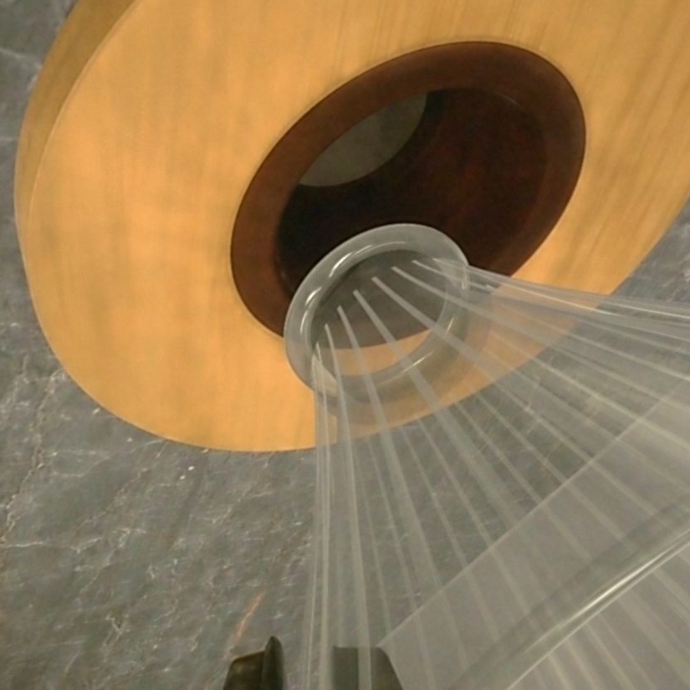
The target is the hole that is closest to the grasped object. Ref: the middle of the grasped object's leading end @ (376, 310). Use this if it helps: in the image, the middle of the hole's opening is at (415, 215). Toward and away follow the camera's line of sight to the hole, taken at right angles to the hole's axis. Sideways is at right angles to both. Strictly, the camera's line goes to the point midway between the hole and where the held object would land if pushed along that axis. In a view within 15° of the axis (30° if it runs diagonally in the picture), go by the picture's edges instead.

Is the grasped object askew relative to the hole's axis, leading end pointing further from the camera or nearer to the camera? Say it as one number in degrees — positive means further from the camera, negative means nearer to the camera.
8
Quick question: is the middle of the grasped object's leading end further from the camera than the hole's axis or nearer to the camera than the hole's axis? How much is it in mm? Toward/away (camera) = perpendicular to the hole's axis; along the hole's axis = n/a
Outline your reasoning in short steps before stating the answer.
Leading end at (376, 310), hole at (415, 215)
Gap along the axis ≈ 5.3 mm
Pushed straight in, it lands at (363, 288)
Its miss has a component of 34.1 px further from the camera
Scale that way ≈ 3.84 px/mm
Offset = 34.1 / 3.84 = 8.9 mm
Final answer: further, 8.9 mm
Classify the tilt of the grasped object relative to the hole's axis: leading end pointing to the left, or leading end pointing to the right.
left
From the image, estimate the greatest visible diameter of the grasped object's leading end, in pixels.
204 px
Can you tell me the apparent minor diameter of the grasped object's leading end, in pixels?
145 px
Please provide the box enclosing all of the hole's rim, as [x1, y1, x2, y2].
[279, 90, 545, 319]
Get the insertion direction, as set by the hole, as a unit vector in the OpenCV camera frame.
[-0.35, -0.66, 0.66]
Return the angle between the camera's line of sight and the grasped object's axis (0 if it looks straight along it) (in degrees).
45°
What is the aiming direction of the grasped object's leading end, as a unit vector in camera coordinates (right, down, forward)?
[-0.39, -0.51, 0.77]
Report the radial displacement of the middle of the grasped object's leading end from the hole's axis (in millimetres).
16.2 mm
